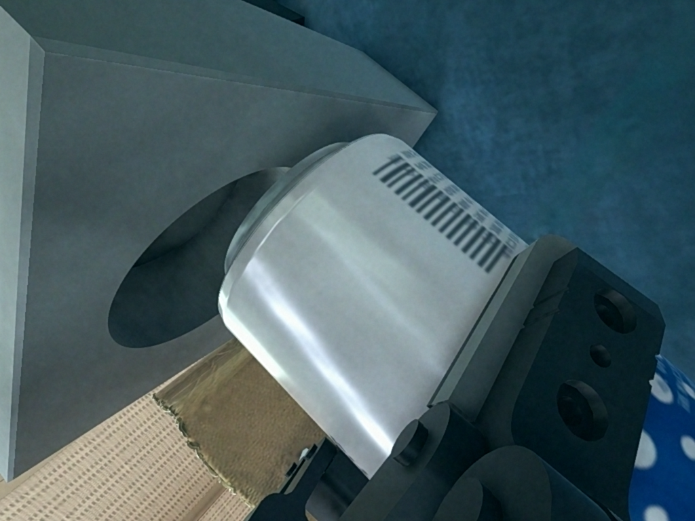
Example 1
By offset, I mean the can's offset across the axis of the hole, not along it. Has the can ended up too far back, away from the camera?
No
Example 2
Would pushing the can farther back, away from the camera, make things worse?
No
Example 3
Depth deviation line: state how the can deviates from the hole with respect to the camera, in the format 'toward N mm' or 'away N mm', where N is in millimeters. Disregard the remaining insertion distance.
toward 8.5 mm
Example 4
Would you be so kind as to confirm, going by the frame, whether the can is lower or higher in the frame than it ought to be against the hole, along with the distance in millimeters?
Higher, 22.6 mm
